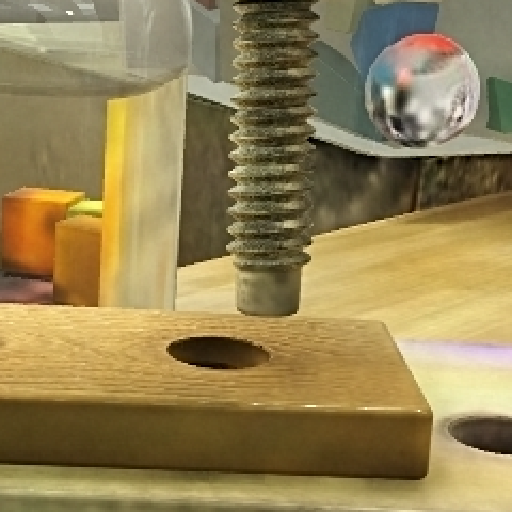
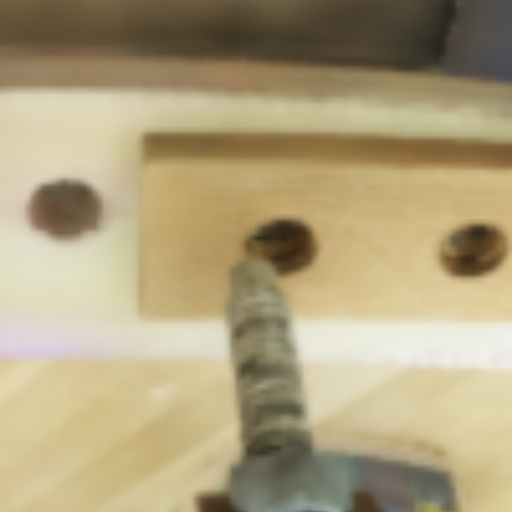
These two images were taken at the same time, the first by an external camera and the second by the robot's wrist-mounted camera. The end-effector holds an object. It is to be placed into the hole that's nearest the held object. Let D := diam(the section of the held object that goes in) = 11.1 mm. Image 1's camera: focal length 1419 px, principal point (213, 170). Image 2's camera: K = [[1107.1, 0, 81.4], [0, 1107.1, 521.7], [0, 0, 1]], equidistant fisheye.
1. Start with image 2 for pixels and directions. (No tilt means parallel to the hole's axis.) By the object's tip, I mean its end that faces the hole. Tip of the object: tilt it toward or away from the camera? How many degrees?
Away, 5°

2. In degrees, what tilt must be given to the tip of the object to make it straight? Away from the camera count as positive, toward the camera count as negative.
+5°

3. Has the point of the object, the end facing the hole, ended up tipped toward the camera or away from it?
Toward the camera

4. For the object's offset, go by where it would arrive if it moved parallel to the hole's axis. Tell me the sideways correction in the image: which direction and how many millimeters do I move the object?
Right, 6.0 mm

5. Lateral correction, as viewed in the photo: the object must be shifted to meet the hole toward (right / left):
Right
